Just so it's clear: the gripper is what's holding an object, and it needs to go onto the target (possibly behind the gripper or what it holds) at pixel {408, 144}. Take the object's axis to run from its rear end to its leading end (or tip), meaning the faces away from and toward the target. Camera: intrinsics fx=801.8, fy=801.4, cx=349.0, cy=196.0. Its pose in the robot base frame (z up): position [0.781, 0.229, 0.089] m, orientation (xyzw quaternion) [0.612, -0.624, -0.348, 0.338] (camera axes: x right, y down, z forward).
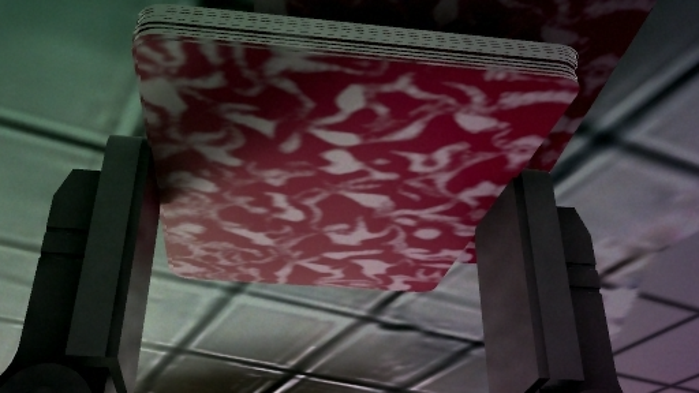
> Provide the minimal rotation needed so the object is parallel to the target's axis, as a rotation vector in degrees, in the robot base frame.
[1, 7, 0]
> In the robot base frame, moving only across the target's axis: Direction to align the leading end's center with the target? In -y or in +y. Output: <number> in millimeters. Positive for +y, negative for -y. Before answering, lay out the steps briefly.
Move right ≈ 14.5 mm, along [0.00, -1.00, 0.00]
Move away from the camera ≈ 1.7 mm, along [-1.00, 0.00, 0.00]
y: 14.5 × -1.0 + 1.7 × 0.0 = -14.5 mm
Final answer: -14.5
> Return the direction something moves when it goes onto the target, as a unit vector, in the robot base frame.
[0.00, 0.00, -1.00]
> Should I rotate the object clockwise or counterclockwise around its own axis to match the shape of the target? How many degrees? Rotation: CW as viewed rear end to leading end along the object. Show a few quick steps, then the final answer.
Across its leading end, its midline runs from (159, 165) to (486, 191)
Matched to the target, that would run from (159, 166) to (486, 190)
So it's rolled about 1° clockwise
Final answer: 1° counterclockwise
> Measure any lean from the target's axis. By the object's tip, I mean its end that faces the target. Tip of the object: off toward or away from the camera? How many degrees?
Toward, 7°
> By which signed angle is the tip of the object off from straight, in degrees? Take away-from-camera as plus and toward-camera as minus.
-7°
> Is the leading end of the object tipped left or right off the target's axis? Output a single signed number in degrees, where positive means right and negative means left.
1
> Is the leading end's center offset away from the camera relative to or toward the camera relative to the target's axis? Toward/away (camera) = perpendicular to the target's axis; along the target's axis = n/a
Toward
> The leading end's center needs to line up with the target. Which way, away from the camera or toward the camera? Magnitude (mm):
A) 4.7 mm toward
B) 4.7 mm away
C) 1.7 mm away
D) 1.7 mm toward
C
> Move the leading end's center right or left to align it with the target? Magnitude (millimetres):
14.5 mm right
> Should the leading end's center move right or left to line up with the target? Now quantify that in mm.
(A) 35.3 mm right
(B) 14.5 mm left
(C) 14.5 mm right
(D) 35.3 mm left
C
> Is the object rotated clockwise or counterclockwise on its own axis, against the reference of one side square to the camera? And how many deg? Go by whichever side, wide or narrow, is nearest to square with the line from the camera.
6° clockwise
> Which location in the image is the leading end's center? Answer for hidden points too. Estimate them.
(326, 178)
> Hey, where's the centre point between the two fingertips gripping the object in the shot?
(328, 194)
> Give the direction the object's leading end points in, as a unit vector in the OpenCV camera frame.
[0.01, -0.90, 0.43]
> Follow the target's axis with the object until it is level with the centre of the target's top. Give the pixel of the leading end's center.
(327, 140)
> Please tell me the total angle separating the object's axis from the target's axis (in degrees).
7
